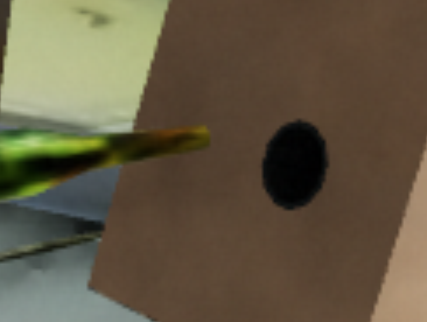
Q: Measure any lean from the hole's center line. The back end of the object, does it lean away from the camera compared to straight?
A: Yes

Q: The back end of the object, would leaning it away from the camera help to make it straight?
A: No

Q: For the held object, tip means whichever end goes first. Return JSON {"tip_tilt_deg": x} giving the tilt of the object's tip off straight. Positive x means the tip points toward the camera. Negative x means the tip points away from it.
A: {"tip_tilt_deg": 7}

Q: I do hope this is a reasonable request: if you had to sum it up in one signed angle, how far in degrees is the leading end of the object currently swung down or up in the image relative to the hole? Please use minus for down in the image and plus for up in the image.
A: +15°

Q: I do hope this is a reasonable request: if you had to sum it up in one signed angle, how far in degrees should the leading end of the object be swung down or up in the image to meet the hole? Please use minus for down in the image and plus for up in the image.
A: -15°

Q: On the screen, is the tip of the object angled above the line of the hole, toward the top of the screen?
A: Yes

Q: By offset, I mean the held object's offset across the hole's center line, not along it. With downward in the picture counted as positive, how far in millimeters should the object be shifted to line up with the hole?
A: +1.4 mm

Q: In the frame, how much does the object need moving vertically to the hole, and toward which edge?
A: 1.4 mm, toward the bottom edge

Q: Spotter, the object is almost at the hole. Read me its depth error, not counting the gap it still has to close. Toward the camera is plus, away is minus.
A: -2.4 mm

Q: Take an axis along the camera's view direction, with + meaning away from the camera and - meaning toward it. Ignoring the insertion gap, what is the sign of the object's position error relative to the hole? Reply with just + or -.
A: +

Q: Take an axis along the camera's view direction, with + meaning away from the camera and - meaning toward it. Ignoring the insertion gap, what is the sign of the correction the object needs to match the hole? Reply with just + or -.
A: -
